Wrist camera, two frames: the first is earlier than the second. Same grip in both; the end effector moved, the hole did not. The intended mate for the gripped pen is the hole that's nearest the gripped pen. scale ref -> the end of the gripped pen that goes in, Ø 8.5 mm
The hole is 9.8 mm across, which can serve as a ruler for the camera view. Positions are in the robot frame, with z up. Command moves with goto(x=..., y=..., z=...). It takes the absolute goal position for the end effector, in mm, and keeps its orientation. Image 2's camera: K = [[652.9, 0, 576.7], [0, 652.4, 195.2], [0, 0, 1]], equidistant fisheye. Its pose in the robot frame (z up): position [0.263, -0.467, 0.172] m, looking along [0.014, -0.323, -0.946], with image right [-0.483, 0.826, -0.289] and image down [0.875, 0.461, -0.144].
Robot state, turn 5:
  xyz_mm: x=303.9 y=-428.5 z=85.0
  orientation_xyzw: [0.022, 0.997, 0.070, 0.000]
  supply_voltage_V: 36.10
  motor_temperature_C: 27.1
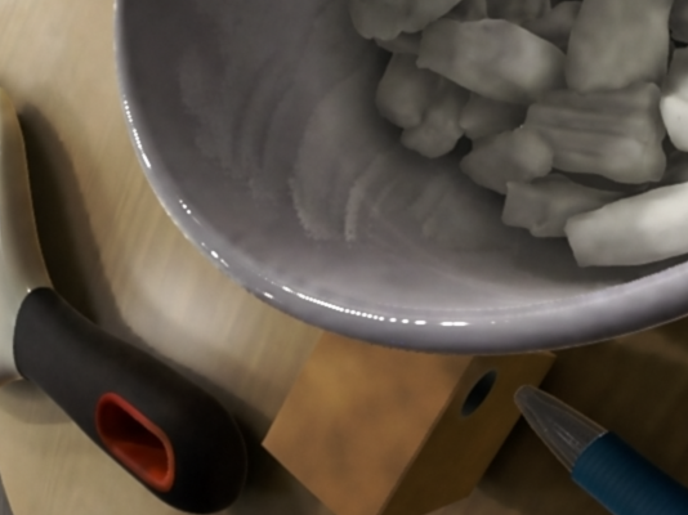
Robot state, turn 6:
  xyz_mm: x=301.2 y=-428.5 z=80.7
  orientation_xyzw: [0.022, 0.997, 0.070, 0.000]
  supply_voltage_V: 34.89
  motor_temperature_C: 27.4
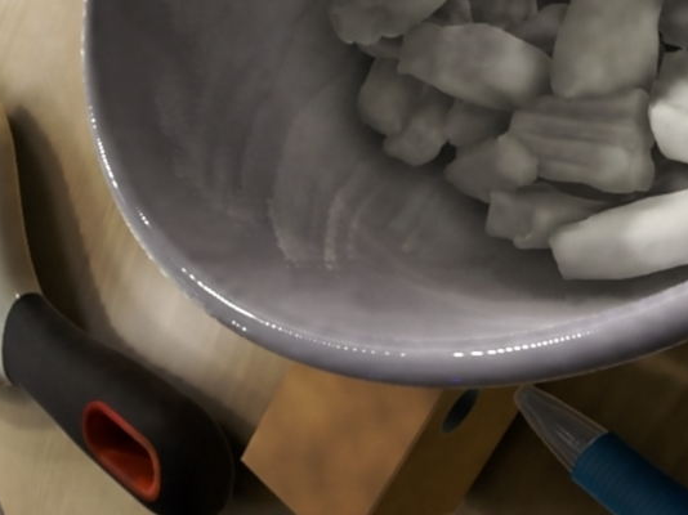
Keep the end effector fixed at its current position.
goto(x=301.2, y=-428.5, z=80.7)
